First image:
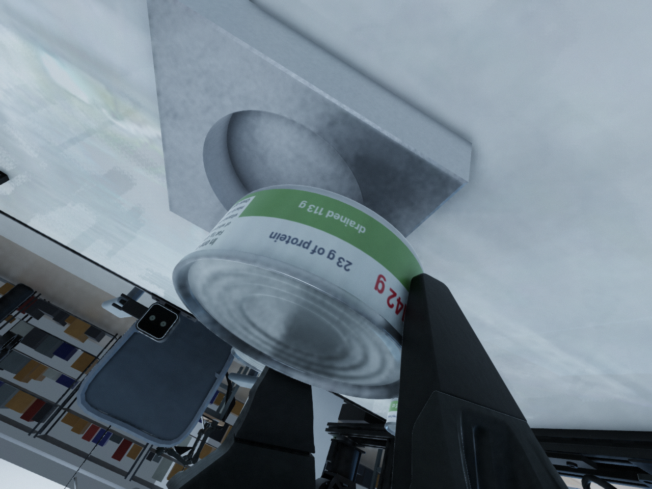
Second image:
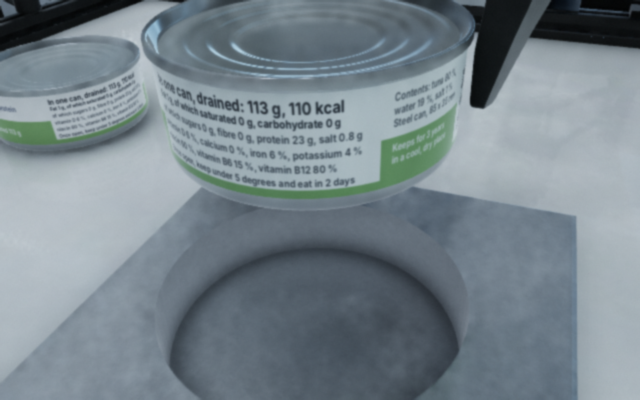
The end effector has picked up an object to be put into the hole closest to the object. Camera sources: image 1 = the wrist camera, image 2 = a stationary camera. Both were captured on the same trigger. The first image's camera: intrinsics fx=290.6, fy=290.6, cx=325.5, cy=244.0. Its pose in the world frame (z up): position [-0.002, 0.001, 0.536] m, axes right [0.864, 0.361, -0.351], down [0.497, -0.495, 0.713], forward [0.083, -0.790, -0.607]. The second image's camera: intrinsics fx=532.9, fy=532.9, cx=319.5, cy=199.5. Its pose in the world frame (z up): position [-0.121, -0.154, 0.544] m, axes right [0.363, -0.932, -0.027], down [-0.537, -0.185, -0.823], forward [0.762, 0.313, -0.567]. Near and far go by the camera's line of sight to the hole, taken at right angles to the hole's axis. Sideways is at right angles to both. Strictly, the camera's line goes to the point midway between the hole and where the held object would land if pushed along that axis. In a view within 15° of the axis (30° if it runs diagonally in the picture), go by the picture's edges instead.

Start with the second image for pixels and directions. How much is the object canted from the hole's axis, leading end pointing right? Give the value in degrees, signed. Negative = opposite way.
0
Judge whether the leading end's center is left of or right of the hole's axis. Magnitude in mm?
right, 2.3 mm
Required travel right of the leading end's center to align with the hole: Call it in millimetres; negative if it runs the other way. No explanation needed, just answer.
-2.3
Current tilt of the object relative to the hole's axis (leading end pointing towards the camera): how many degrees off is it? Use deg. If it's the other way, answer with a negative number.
0
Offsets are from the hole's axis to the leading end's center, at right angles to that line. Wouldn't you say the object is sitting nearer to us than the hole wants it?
No
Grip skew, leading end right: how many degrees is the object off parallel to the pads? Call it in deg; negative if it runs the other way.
0
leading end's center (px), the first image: (322, 264)
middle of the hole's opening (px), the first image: (280, 197)
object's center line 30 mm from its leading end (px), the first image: (292, 328)
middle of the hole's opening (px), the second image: (311, 288)
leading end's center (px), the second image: (313, 135)
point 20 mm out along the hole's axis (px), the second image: (308, 231)
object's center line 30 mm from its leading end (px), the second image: (308, 36)
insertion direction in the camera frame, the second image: [0.03, 0.82, 0.57]
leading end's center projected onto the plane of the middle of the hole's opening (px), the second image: (316, 215)
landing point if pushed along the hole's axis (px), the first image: (345, 216)
